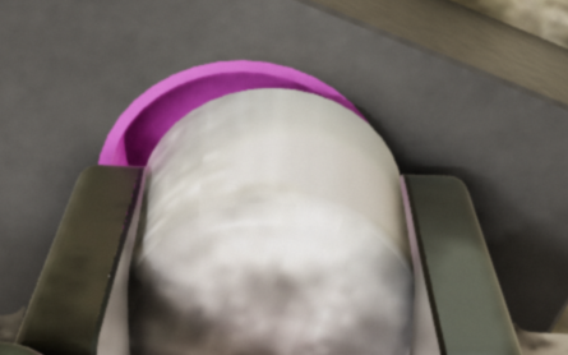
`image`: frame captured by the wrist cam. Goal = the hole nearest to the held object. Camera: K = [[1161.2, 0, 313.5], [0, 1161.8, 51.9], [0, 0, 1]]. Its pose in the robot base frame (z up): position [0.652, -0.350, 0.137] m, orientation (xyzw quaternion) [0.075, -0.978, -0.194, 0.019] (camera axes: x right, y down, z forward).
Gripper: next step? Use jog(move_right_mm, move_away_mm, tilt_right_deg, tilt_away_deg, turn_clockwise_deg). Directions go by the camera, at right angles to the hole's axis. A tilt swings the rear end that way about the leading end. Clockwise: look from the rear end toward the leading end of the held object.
jog(-3.2, 1.9, -2, -3, 0)
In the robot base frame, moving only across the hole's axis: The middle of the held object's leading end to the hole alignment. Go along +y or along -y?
+y
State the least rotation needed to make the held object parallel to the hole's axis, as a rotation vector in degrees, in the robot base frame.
[3, 2, 0]
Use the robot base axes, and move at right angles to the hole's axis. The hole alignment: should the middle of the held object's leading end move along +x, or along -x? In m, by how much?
0.0030 m +x
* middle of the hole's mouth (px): (243, 196)
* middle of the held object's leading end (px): (271, 204)
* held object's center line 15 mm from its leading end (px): (271, 290)
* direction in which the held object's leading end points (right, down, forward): [-0.03, -0.44, 0.90]
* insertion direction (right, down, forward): [-0.01, -0.38, 0.92]
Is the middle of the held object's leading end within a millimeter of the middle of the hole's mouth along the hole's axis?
no
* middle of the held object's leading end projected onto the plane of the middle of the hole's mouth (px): (272, 183)
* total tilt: 3.6 degrees
